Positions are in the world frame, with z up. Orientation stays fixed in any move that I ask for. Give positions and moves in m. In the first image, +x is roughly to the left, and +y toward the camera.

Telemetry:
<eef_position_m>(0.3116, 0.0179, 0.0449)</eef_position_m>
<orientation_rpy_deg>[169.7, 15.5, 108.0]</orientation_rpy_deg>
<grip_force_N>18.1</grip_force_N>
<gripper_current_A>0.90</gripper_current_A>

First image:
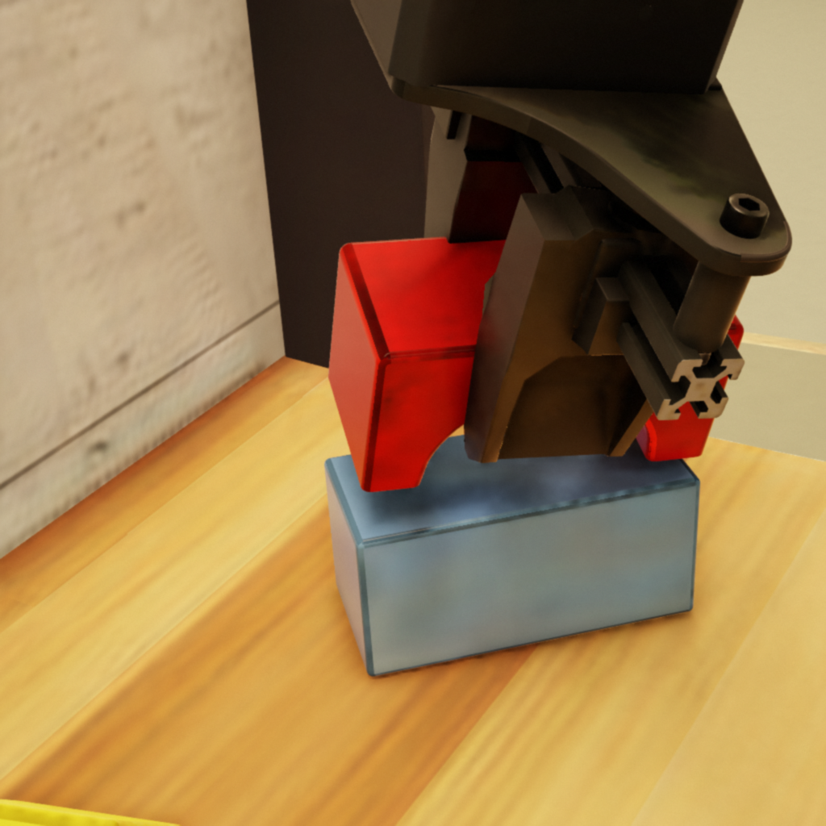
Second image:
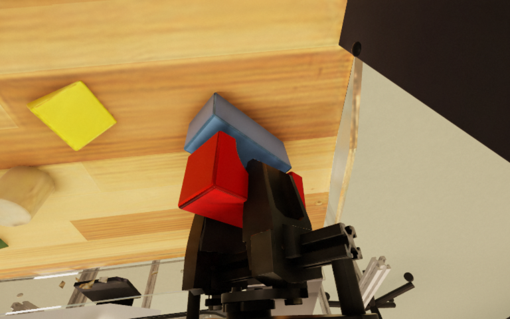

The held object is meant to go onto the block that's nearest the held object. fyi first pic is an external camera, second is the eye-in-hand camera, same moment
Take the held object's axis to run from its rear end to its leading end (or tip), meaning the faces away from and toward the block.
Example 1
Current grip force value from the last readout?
18.1 N
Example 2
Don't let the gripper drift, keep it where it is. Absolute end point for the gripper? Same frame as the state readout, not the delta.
(0.3116, 0.0179, 0.0449)
